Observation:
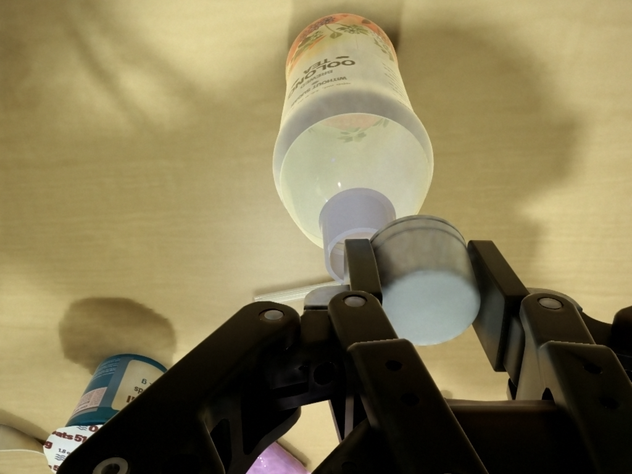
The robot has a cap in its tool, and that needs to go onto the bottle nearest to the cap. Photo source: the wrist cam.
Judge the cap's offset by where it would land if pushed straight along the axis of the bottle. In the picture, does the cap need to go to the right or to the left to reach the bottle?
It needs to go to the left.
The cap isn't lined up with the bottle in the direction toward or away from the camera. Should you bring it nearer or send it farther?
Farther
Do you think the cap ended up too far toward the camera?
Yes
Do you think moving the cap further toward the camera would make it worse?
Yes
